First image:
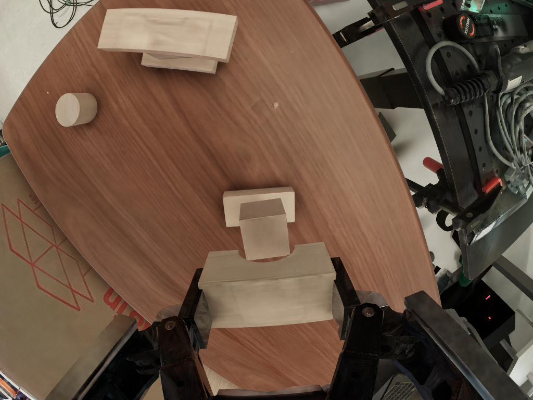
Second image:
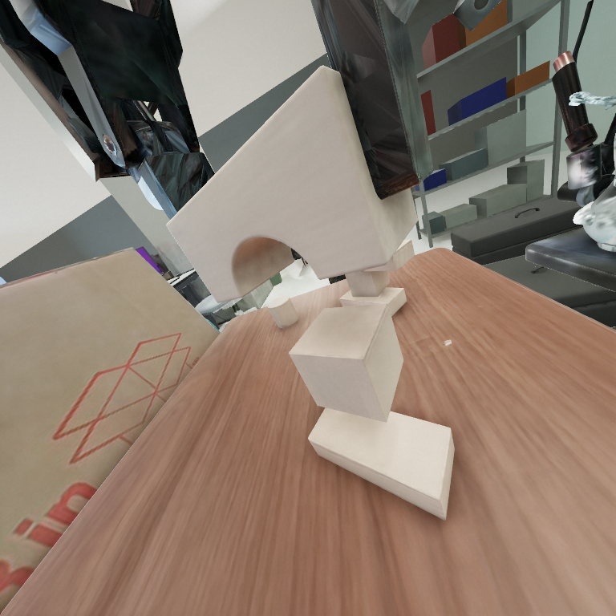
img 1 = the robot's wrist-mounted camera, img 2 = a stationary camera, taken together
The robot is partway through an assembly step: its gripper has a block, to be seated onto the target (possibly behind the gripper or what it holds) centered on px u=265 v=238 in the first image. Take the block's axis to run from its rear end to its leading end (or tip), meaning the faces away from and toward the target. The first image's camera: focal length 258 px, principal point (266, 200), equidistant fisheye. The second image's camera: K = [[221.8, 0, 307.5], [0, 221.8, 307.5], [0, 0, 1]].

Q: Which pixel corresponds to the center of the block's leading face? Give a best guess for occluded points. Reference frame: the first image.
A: (268, 269)
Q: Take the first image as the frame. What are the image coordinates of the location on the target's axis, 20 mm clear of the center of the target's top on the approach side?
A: (267, 256)
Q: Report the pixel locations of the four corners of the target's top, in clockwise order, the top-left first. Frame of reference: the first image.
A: (238, 220), (286, 213), (290, 255), (246, 261)
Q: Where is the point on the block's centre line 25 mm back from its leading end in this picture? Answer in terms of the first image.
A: (269, 299)
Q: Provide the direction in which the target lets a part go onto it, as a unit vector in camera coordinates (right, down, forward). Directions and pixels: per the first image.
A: [-0.06, -0.35, 0.94]
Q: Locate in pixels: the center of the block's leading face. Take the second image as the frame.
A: (302, 268)
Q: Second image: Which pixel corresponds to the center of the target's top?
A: (338, 327)
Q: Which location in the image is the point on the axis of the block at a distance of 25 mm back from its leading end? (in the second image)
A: (263, 183)
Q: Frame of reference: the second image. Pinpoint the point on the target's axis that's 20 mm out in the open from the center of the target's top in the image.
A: (318, 278)
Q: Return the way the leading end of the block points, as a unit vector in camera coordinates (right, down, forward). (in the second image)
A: [0.41, 0.84, 0.35]
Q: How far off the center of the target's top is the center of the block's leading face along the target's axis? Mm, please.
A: 26.1 mm
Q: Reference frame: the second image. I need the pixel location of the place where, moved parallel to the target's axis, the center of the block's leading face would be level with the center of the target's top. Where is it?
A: (331, 335)
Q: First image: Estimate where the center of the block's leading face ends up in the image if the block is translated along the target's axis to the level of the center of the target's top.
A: (265, 245)
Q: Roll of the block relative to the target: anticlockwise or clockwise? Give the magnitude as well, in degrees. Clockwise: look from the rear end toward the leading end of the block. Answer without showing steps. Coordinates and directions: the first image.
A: clockwise, 2 deg
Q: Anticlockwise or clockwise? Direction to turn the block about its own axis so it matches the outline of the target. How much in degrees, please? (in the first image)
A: anticlockwise, 2 deg
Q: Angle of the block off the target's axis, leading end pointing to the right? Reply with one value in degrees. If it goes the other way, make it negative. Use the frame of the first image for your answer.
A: 3
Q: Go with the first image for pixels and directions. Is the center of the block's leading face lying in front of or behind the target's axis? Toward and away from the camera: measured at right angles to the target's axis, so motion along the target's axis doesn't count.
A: behind
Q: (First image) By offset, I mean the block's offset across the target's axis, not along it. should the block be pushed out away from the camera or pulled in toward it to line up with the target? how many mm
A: pulled in toward the camera, 5.1 mm
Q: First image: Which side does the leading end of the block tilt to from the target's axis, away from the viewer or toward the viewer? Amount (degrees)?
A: away, 1 deg
